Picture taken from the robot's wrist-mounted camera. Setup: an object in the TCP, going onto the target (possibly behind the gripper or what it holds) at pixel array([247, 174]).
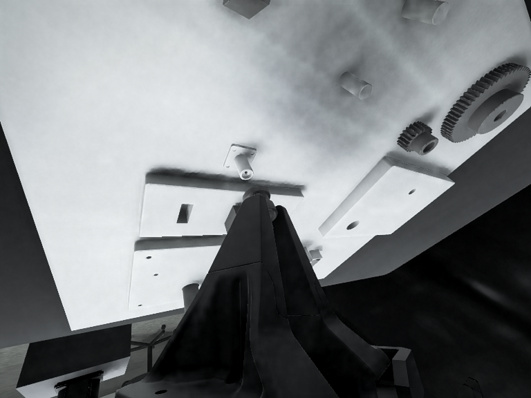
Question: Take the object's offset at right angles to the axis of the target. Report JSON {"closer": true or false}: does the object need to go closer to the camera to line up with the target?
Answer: {"closer": false}
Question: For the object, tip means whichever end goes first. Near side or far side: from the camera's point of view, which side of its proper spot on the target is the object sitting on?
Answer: Near side
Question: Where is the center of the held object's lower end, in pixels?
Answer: [255, 195]
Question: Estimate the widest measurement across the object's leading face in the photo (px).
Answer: 28 px
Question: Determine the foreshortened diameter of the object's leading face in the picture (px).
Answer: 18 px
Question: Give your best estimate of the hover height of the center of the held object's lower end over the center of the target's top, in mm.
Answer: 18.5 mm
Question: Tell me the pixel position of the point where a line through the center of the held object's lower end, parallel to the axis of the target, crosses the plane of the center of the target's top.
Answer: [245, 173]
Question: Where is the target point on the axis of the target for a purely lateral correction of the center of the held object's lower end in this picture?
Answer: [257, 197]
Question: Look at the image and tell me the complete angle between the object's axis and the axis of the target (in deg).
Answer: 1°
